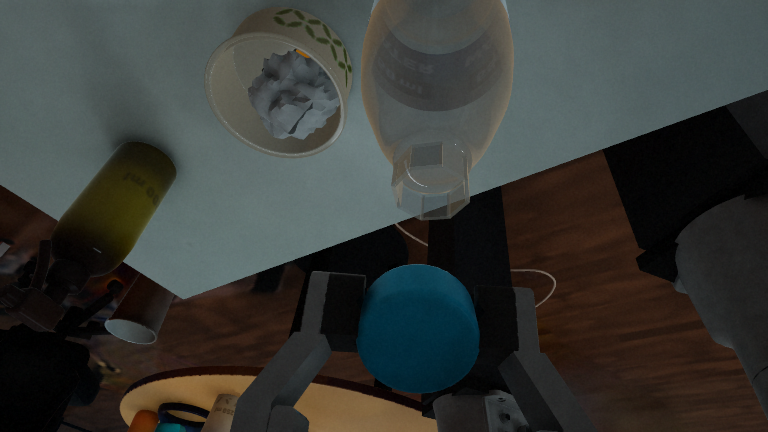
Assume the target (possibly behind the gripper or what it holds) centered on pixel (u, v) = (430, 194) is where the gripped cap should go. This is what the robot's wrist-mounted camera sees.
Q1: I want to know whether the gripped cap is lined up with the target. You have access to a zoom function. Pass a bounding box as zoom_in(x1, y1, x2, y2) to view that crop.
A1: zoom_in(280, 120, 570, 410)
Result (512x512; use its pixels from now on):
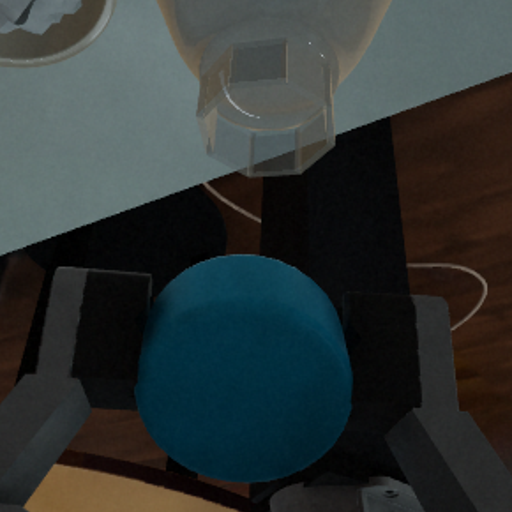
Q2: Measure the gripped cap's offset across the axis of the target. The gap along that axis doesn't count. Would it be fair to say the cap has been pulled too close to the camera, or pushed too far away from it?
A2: pushed
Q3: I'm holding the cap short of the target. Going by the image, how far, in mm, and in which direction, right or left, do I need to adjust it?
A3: 2 mm, right
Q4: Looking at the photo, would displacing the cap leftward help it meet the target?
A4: No
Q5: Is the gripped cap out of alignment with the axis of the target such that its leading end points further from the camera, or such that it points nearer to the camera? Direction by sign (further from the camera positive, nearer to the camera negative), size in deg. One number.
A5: +26
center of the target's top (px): (265, 131)
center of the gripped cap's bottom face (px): (242, 339)
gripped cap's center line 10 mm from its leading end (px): (242, 377)
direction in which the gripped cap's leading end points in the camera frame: [0.06, -0.35, 0.93]
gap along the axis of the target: 37 mm
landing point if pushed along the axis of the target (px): (252, 168)
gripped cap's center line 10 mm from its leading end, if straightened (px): (239, 398)
